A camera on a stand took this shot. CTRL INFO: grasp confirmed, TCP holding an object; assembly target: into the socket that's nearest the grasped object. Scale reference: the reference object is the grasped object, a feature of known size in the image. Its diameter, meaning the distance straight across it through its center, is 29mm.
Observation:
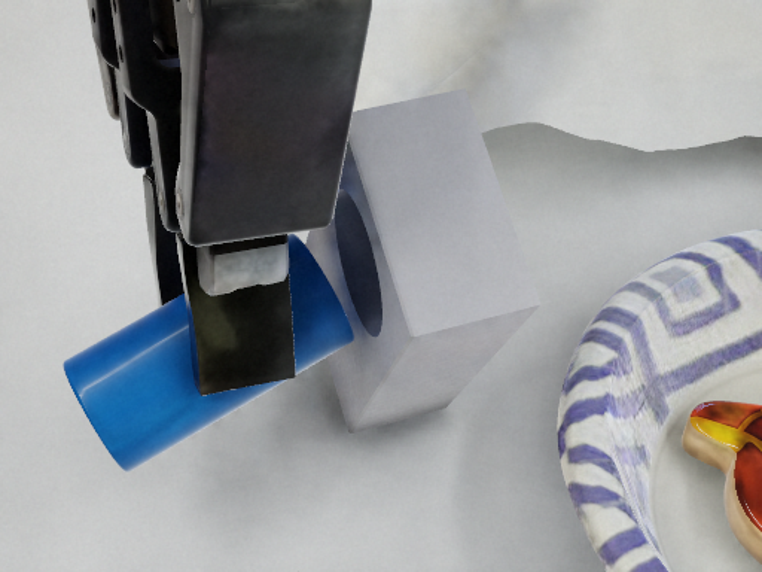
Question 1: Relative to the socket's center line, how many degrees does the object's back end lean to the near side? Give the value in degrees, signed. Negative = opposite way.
-4
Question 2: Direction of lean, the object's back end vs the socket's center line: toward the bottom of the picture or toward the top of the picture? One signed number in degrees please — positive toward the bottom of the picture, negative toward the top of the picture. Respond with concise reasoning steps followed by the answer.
Leading end at [323, 286]
50 mm back along its center line: [133, 395]
If it were straight, that would be at [110, 337]
The difference has a component of 62.2 px toward the bottom of the picture
At about 4.44 px/mm, that's 62.2 / 4.44 = 14.0 mm
Its back end leans asin(14.0 / 50) = 16° that way, so its leading end points toward the top of the picture
Final answer: 16
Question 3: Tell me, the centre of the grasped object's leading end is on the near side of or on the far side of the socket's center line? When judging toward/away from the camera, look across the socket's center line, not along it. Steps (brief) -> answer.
Leading end at [323, 286], socket at [357, 263]
Gap along the axis ≈ 5.9 mm
Pushed straight in, it lands at [347, 280]
Its miss has a component of 13.3 px to the far side
Scale that way ≈ 0.94 px/mm
Offset = 13.3 / 0.94 = 14.1 mm
Final answer: Far side
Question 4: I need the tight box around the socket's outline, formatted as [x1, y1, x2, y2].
[334, 189, 382, 337]
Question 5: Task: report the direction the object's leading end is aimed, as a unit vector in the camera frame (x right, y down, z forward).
[0.86, -0.49, 0.16]
